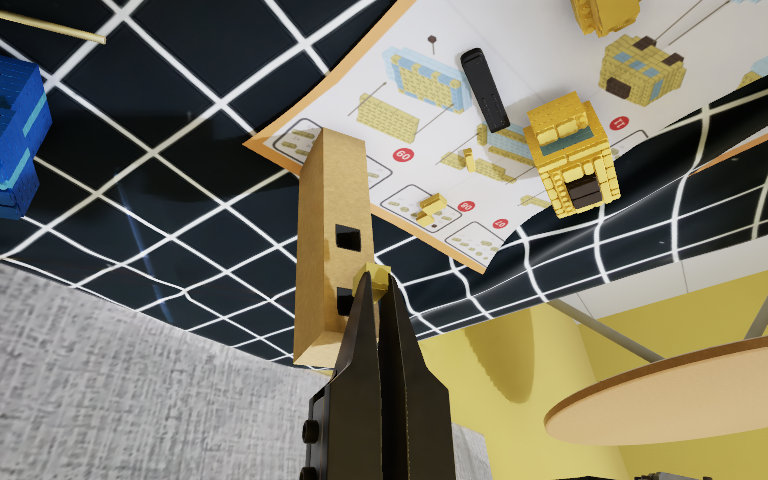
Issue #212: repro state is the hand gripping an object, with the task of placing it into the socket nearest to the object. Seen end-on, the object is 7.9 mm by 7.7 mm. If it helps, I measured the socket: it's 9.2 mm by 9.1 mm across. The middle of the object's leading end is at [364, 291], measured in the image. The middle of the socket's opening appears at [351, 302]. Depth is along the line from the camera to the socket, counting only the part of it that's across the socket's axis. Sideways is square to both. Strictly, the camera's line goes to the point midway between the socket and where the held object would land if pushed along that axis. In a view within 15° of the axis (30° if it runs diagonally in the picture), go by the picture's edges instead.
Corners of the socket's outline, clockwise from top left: [337, 287], [363, 292], [364, 317], [338, 313]
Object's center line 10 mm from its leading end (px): [376, 278]
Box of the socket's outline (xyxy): [337, 287, 364, 317]
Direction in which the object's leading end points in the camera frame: [-0.40, 0.47, 0.79]
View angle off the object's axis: 32°
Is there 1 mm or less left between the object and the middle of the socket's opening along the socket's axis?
No
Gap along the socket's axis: 8.5 mm
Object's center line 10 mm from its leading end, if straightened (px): [378, 275]
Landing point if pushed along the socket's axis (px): [352, 303]
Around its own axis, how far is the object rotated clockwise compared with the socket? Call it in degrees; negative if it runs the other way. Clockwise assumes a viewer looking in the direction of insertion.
2
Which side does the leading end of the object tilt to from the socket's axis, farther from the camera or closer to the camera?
Farther
